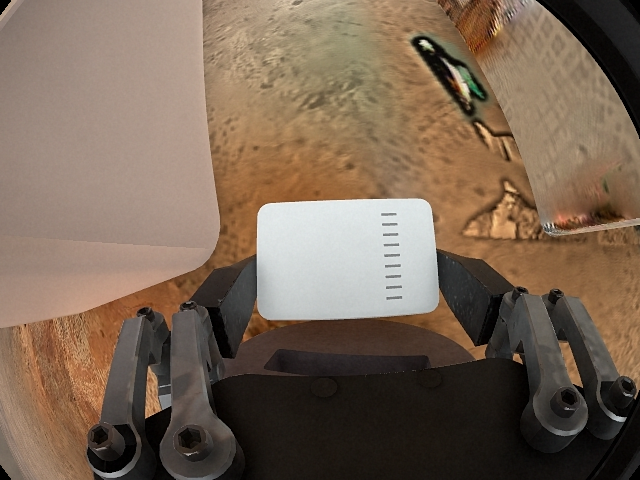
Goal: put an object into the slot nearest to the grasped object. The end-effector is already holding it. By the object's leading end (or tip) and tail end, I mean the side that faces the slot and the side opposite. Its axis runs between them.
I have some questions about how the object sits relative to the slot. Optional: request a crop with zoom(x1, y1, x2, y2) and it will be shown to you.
zoom(200, 130, 550, 480)
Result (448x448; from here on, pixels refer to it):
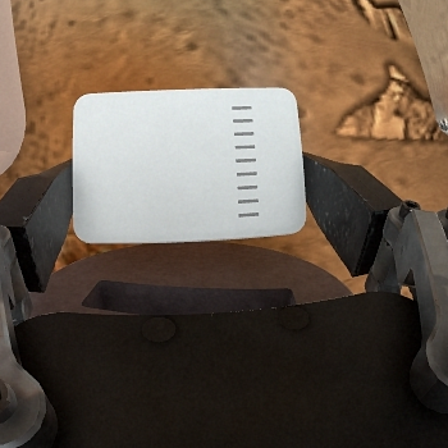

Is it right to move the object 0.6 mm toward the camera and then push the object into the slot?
Not yet. That move goes the wrong way. Swing the object's tail end 15.0° toward the camera, pivoting on its leading end. Twist it 10.7° clockwise, as seen from its tail end. Move the object 0.6 mm away from the camera. Then guide it straight in.
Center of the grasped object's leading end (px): [191, 239]
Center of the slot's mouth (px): [189, 301]
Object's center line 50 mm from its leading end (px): [185, 101]
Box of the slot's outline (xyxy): [78, 279, 300, 319]
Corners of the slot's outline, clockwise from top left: [100, 279], [291, 288], [300, 319], [78, 306]
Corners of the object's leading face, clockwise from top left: [78, 244], [91, 237], [283, 229], [303, 233]
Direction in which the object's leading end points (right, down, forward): [0.03, 0.98, -0.18]

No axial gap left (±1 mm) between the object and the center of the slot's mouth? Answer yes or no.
No
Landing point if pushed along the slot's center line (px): [190, 302]
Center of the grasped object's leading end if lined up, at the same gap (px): [190, 238]
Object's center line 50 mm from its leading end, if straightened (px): [189, 95]
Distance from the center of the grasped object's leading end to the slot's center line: 0.7 mm
